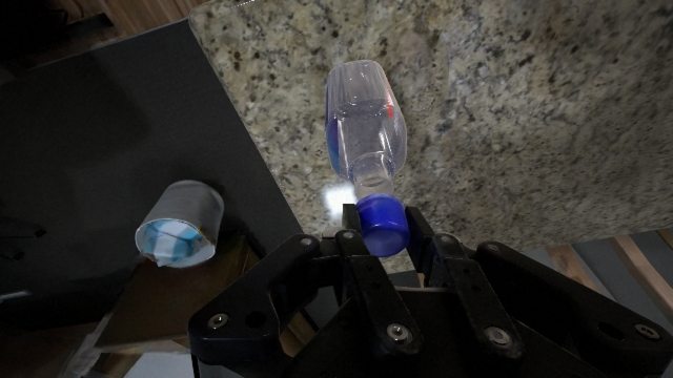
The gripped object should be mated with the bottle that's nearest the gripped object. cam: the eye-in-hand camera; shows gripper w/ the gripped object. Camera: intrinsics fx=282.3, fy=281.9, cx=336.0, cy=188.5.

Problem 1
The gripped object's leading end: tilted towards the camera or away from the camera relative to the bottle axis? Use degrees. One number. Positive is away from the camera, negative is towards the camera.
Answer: 1
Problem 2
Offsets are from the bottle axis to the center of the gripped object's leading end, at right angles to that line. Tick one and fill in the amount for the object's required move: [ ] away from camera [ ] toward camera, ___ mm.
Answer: Toward camera, 2.4 mm
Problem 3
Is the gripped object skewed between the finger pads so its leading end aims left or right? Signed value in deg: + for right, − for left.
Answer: 0
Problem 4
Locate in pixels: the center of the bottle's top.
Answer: [374, 190]
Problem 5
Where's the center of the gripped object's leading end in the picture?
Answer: [377, 212]
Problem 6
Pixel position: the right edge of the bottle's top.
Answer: [394, 187]
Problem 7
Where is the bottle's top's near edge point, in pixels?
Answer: [372, 175]
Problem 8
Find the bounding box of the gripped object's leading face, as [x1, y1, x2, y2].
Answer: [352, 193, 403, 229]
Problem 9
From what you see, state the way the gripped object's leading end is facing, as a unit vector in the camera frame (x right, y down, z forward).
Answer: [0.00, -0.64, 0.77]
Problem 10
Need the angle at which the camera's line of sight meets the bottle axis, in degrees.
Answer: 42°
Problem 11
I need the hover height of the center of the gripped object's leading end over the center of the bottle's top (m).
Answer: 0.0170 m
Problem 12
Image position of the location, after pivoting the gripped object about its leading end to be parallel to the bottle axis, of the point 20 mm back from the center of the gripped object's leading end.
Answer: [382, 238]
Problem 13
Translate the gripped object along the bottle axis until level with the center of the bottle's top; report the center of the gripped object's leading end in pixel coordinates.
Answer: [374, 193]
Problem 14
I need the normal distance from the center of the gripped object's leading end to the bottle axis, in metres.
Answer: 0.0024 m
